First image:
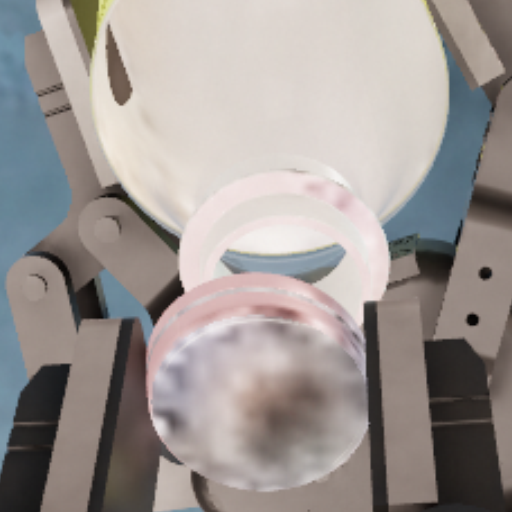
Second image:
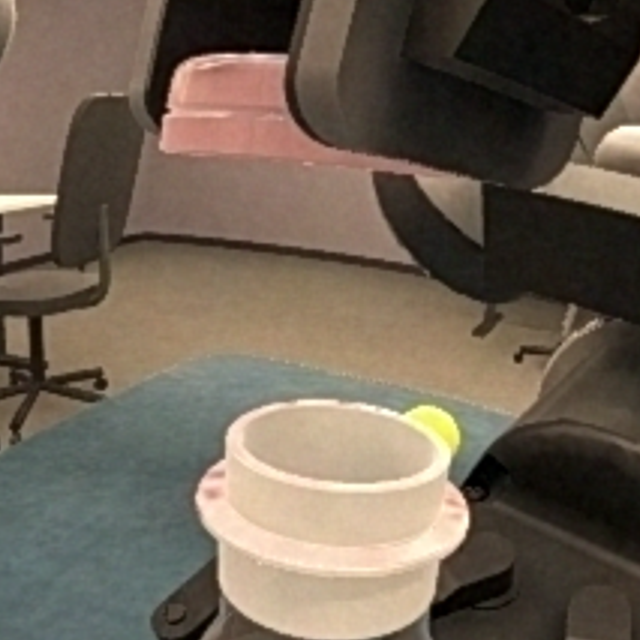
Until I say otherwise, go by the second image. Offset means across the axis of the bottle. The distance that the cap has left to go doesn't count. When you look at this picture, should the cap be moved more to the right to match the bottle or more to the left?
right
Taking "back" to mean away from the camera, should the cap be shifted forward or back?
back
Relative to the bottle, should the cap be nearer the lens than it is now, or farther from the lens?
Farther
